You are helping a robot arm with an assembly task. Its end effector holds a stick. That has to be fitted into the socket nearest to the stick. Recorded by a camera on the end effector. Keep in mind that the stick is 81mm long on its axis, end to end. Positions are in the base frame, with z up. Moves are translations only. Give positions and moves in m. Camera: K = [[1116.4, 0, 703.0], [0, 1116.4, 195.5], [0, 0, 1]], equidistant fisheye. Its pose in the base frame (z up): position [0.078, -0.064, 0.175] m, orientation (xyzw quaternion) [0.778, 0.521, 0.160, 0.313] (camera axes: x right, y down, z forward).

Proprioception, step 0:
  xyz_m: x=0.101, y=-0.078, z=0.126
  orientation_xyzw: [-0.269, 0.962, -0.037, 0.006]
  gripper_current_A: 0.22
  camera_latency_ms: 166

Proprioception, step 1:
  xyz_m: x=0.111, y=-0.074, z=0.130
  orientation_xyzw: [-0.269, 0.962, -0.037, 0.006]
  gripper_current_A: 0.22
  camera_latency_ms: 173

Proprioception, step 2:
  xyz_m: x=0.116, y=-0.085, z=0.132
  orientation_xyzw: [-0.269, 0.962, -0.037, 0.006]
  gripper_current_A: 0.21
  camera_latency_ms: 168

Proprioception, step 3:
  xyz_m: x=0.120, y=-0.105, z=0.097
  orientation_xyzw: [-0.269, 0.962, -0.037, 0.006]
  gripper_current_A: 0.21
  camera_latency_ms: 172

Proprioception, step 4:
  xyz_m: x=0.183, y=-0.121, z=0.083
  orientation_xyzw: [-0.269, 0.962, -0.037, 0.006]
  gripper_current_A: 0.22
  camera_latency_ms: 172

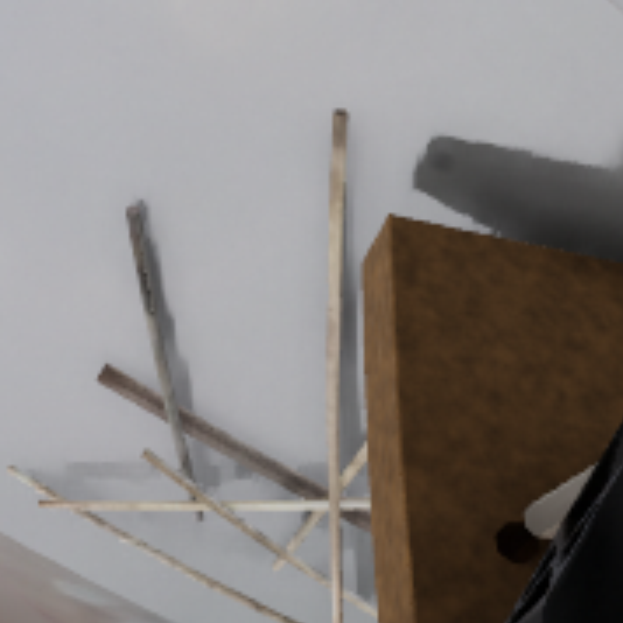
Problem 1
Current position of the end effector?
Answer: x=0.183, y=-0.121, z=0.083

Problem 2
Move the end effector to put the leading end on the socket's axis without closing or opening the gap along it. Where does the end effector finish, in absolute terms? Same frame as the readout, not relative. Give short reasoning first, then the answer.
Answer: Now at x=0.183, y=-0.121, z=0.083
Move by x=-0.002, y=-0.001, z=0.004
x: 0.183 - 0.002 = 0.181
y: -0.121 - 0.001 = -0.122
z: 0.083 + 0.004 = 0.087
Answer: x=0.181, y=-0.122, z=0.087
